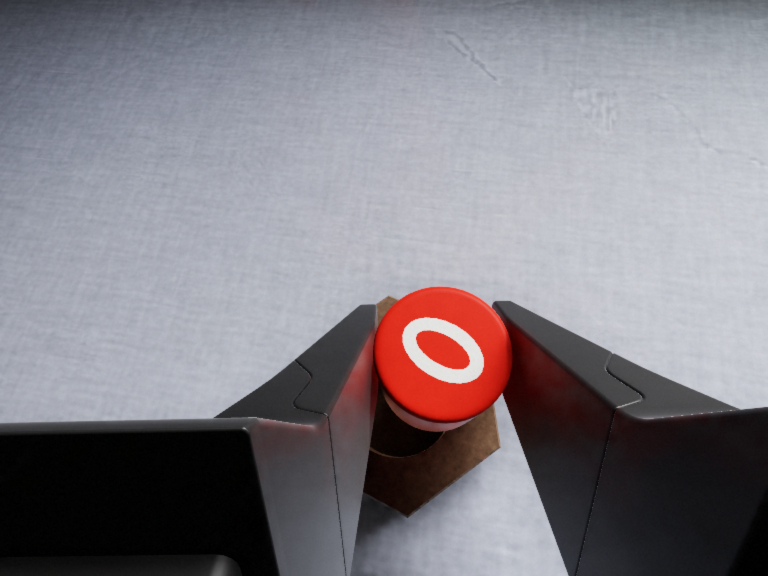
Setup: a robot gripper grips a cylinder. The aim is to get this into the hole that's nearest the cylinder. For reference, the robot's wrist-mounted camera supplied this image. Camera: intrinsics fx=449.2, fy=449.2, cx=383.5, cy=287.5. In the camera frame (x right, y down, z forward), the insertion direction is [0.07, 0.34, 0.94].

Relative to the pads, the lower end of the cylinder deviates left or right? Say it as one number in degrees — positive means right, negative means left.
1
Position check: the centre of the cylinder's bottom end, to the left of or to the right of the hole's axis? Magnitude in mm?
Right, 9.7 mm
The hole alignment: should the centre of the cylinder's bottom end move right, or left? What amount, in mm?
Left, 9.7 mm
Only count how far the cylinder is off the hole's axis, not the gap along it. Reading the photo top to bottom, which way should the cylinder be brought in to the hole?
Toward the bottom
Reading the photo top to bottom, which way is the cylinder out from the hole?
Toward the top
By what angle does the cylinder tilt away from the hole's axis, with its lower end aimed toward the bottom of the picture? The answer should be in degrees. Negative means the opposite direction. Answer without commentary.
1
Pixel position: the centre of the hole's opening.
(397, 397)
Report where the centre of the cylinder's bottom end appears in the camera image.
(434, 375)
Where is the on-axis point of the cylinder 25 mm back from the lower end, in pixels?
(441, 354)
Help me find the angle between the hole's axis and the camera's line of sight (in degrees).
7°
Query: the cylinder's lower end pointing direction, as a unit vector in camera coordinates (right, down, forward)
[0.04, 0.36, 0.93]
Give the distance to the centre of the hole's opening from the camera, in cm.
12.1 cm
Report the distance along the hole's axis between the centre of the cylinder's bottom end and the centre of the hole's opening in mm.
Unclear from nearly end-on: roughly 0 to 12 mm. A side view would help.
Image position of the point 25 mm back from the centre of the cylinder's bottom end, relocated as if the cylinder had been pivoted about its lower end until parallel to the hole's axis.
(437, 356)
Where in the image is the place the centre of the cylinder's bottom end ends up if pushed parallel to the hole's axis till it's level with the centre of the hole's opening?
(433, 375)
